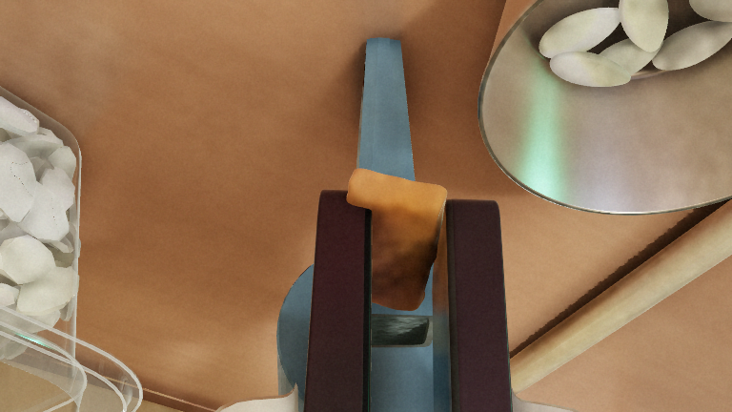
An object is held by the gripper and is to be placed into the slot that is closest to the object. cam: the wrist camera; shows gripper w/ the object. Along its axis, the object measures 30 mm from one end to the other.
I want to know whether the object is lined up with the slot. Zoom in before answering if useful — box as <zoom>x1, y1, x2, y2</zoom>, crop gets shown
<zoom>220, 120, 510, 410</zoom>
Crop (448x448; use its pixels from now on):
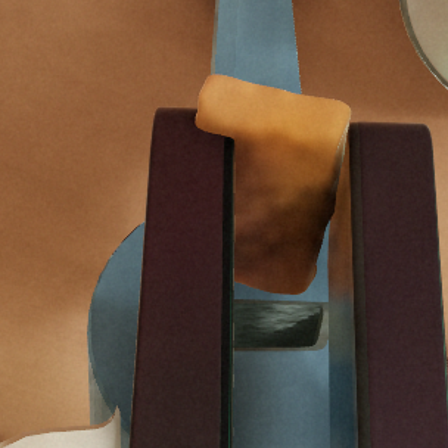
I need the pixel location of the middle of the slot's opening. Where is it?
(263, 325)
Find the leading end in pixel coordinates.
(254, 276)
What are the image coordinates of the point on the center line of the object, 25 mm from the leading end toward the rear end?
(270, 135)
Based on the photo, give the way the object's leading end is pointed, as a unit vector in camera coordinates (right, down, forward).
[-0.04, 0.55, 0.83]
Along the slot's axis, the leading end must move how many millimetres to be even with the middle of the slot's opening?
13.4 mm
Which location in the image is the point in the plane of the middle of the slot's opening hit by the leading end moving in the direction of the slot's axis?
(243, 342)
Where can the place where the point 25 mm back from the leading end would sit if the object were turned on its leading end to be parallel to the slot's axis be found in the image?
(279, 117)
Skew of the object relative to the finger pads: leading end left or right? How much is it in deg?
left, 1°
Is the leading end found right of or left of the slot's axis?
left
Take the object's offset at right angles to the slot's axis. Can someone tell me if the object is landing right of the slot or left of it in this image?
It's landing left of it.
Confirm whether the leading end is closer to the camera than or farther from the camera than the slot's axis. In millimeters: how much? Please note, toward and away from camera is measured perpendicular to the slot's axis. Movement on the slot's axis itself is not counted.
closer, 2.4 mm
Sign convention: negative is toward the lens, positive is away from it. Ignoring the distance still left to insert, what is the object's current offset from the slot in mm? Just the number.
-2.4
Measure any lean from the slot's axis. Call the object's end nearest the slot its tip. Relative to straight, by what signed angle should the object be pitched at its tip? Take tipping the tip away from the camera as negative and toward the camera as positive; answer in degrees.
+4°
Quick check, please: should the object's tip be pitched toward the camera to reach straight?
Yes
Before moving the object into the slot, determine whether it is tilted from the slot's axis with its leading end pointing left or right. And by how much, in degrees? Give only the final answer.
right, 1°
